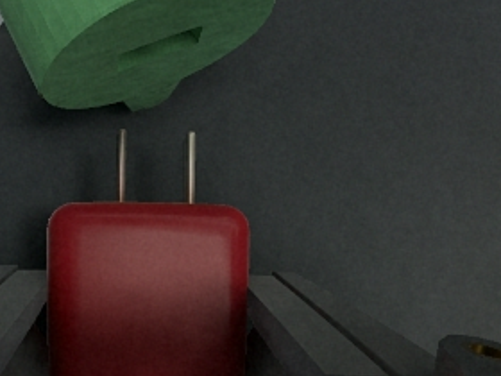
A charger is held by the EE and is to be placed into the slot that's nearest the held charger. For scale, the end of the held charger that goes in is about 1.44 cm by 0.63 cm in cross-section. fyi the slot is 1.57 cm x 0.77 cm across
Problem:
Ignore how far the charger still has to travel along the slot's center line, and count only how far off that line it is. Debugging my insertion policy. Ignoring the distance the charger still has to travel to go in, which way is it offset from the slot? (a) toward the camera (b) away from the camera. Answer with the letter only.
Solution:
b
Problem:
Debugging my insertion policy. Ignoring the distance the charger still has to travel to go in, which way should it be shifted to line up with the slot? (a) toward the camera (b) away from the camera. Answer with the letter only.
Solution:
a
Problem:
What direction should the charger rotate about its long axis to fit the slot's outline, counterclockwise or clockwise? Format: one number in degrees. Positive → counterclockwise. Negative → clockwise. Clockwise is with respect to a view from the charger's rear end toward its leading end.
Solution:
1
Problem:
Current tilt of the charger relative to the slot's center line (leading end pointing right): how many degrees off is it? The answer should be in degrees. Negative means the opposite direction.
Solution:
24
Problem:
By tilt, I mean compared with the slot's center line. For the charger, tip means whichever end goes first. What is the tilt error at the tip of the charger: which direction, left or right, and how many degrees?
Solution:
Right, 24°
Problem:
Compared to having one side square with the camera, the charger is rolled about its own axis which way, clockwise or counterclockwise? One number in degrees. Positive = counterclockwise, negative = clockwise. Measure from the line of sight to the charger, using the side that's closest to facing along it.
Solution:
-5
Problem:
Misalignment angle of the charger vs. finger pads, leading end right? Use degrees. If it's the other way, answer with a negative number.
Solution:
-1
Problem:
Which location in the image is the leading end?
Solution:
(155, 132)
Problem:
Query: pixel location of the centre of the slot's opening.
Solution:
(159, 48)
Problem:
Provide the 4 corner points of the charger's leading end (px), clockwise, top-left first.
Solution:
(117, 128), (195, 130), (191, 138), (116, 136)
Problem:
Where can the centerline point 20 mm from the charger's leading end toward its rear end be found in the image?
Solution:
(154, 236)
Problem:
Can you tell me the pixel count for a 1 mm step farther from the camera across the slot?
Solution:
2.0
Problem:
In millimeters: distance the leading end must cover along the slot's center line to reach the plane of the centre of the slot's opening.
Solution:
11.9 mm
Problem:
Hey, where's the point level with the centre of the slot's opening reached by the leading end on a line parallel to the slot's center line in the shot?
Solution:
(129, 80)
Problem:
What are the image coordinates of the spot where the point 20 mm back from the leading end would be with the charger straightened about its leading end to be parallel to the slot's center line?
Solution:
(199, 227)
